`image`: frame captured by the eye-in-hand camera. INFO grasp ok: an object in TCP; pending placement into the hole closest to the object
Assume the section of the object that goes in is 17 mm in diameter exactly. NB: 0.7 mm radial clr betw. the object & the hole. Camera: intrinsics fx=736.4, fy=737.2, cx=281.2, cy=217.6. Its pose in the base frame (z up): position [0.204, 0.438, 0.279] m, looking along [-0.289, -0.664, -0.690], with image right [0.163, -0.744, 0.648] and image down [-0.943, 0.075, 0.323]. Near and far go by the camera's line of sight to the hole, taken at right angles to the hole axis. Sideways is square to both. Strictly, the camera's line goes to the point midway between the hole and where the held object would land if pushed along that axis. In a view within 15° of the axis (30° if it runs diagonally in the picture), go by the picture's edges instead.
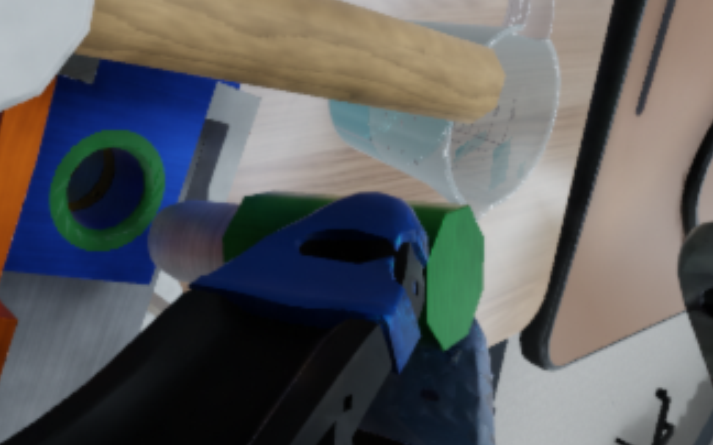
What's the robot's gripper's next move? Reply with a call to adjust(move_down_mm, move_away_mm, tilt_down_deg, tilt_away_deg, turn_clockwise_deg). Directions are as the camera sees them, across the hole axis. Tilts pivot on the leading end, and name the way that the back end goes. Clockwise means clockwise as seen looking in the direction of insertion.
adjust(-1.5, -10.7, 17, -3, 0)
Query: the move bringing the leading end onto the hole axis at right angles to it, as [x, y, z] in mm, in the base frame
[6.8, 8.4, 0.0]
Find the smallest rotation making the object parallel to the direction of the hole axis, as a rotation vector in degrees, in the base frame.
[-11, -13, 0]
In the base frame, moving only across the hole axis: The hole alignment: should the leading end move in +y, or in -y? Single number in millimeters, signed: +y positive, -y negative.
8
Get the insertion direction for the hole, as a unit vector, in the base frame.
[0.00, 0.00, -1.00]
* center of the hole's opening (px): (110, 191)
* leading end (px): (172, 238)
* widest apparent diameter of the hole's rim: 94 px
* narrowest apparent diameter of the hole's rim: 79 px
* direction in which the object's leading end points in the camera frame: [-0.80, -0.08, 0.59]
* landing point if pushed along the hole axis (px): (141, 219)
